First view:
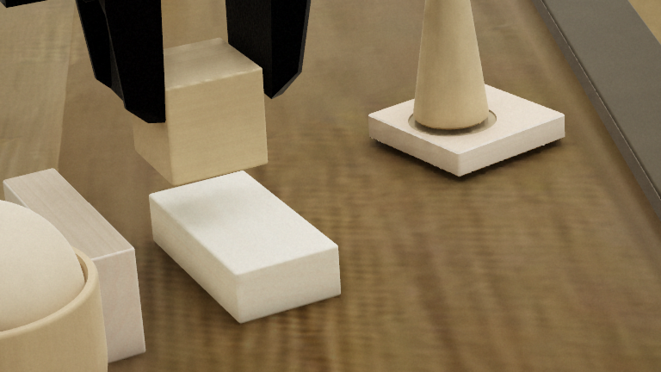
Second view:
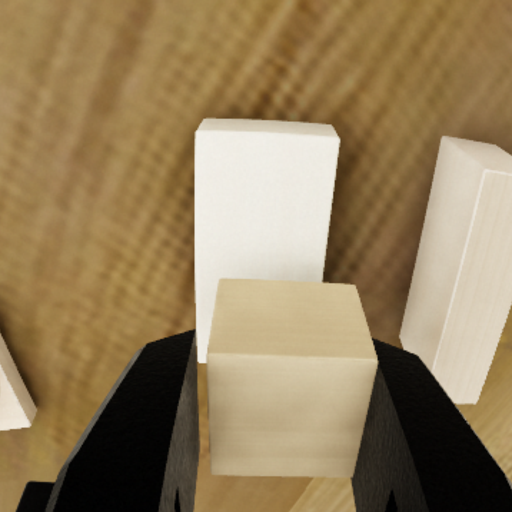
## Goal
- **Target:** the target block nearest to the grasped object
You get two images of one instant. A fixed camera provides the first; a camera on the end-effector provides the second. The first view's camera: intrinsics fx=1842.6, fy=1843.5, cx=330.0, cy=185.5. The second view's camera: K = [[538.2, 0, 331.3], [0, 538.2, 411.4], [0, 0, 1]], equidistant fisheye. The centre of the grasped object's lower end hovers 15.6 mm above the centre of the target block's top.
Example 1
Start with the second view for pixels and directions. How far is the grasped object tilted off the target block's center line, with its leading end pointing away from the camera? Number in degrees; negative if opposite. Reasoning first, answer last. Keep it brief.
Leading end at (282, 337)
20 mm back along its center line: (286, 395)
If it were straight, that would be at (286, 396)
The difference has a component of 1.7 px towards the camera
At about 4.11 px/mm, that's 1.7 / 4.11 = 0.4 mm
Its tail end leans asin(0.4 / 20) = 1° that way, so its leading end points away from the camera
Answer: 1

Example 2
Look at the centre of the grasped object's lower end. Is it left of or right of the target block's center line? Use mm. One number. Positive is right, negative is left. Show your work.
Leading end at (282, 337), target block at (259, 260)
Gap along the axis ≈ 15.6 mm
Pushed straight on, it lands at (280, 301)
Its miss has a component of 20.3 px right
Scale that way ≈ 4.28 px/mm
Offset = 20.3 / 4.28 = 4.7 mm
Answer: 4.7

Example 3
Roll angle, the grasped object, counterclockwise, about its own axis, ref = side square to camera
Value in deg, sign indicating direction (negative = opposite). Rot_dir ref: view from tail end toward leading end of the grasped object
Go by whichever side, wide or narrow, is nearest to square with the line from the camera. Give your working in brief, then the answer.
Across its leading end, its midline runs from (218, 335) to (346, 340)
Square to the camera, that would run from (218, 341) to (347, 334)
So it's rolled about 6° clockwise
Answer: -6

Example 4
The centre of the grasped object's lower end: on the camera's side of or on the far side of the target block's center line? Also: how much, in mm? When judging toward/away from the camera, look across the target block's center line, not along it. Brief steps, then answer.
The second view: leading end at (282, 337), target block at (259, 260)
The first view: leading end at (200, 157), target block at (239, 218)
Let g be the gap along the axis, d the offset away from the second view's camera, and s the offset to the right in the second view
s ≈ 4.7 mm
In the second view it looks 16.4 mm out along the axis: 0.43 g + 0.9 d - 0.04 s = 16.4
In the first view it looks 17.4 mm out along the axis: 0.91 g + 0.37 d - 0.19 s = 17.4
Solving: g = 15.6 mm, d = 11.0 mm
Answer: Far side, 11.0 mm

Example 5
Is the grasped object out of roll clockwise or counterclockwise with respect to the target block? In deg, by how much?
0°
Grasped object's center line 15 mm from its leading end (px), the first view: (197, 106)
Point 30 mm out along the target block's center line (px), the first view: (231, 116)
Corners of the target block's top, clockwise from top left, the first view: (147, 193), (243, 169), (339, 244), (235, 273)
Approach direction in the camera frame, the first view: [0.06, 0.91, 0.41]
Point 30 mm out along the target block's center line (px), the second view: (258, 332)
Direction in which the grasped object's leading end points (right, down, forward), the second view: [-0.10, -0.65, 0.75]
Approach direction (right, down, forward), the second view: [-0.11, -0.66, 0.74]
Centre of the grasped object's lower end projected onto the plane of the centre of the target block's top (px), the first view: (205, 209)

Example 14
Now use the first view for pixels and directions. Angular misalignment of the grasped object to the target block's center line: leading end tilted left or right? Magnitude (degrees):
Left, 1°

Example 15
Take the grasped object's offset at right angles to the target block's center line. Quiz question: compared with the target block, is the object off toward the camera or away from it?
Away from it
